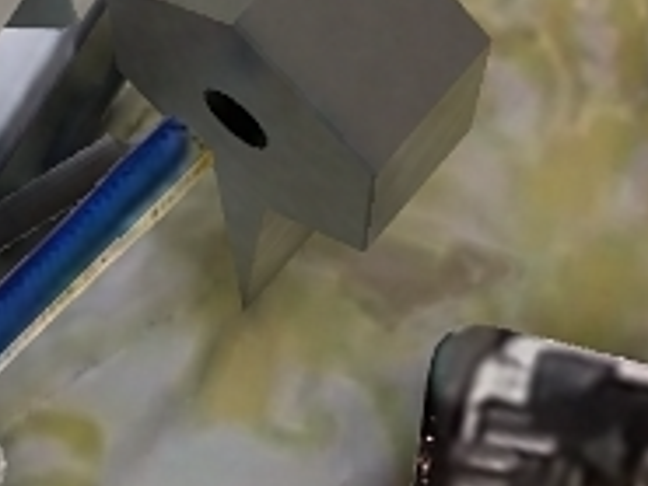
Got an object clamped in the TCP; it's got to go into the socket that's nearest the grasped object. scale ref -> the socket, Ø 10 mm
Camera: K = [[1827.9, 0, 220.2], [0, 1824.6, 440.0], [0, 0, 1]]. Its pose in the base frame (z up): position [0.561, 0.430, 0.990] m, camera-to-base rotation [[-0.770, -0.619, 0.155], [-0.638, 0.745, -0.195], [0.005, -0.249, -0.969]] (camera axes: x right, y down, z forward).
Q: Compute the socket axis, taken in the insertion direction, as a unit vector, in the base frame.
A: [0.00, -1.00, 0.00]

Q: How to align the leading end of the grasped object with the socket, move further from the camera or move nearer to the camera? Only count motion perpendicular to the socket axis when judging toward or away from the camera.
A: nearer

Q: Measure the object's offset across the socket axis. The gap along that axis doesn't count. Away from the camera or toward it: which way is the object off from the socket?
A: away

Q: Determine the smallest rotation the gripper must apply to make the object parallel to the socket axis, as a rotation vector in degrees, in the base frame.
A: [-1, 0, 3]

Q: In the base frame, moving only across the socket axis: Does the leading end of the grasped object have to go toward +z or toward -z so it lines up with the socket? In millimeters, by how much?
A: 1.4 mm +z

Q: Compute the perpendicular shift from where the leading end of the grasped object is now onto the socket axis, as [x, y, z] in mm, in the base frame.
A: [-2.9, 0.0, 1.4]

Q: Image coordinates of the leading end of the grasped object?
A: (190, 140)

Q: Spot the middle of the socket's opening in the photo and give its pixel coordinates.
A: (235, 119)

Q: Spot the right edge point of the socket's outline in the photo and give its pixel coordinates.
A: (266, 147)

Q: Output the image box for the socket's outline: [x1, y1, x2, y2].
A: [204, 89, 267, 148]

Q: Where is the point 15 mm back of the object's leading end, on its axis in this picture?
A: (104, 224)

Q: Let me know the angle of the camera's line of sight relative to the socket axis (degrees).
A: 71

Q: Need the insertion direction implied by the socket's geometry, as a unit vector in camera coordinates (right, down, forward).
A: [0.64, -0.75, 0.19]

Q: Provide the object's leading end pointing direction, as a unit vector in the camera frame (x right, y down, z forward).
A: [0.68, -0.70, 0.20]

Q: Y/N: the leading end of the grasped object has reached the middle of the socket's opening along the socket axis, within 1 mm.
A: no

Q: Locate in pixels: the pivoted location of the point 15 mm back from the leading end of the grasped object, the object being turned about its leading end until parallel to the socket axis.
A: (109, 229)

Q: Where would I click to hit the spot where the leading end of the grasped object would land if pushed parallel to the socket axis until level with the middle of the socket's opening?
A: (217, 109)

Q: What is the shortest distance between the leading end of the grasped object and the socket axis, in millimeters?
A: 3.2
